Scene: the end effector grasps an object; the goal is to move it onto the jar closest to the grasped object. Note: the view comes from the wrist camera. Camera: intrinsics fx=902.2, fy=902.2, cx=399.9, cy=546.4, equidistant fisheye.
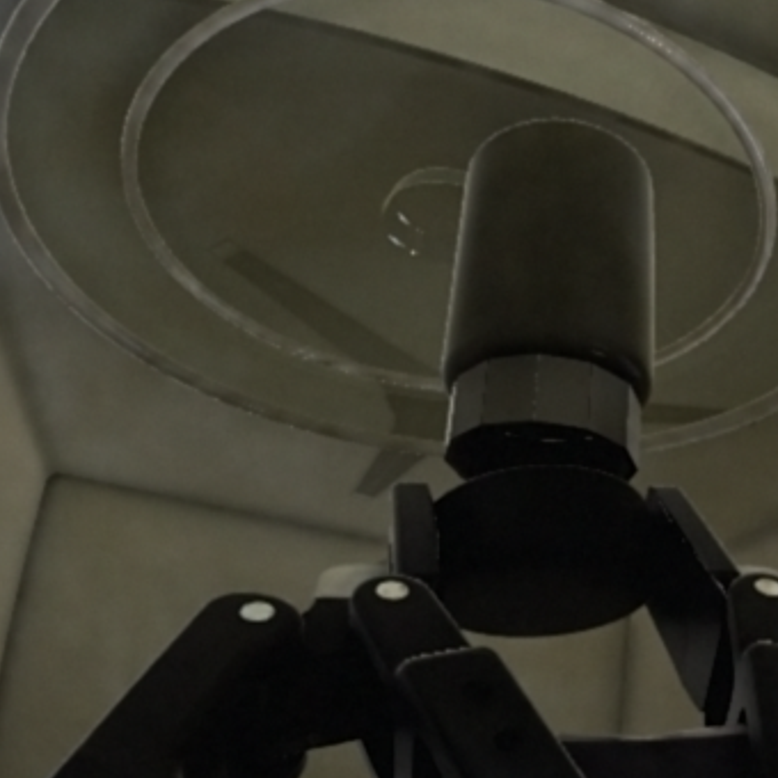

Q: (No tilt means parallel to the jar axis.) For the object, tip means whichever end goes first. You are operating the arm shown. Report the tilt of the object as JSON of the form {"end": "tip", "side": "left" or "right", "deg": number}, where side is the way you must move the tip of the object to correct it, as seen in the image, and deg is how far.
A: {"end": "tip", "side": "right", "deg": 9}
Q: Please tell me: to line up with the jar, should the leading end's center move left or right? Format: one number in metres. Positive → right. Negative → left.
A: 0.0000
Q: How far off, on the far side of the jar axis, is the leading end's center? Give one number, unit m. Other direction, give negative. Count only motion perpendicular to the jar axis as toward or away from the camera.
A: 0.0039
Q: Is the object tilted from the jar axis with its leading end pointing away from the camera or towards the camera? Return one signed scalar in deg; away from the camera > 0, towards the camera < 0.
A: 6
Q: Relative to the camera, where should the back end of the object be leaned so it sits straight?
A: Away from the camera
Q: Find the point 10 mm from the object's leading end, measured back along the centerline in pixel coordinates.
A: (539, 565)
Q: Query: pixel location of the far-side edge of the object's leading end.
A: (533, 563)
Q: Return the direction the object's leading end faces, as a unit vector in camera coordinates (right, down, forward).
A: [0.00, -0.90, 0.43]
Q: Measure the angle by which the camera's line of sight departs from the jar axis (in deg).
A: 66
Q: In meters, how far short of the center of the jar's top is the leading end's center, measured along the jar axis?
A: 0.0092 m
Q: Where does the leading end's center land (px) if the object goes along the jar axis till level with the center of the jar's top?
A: (539, 473)
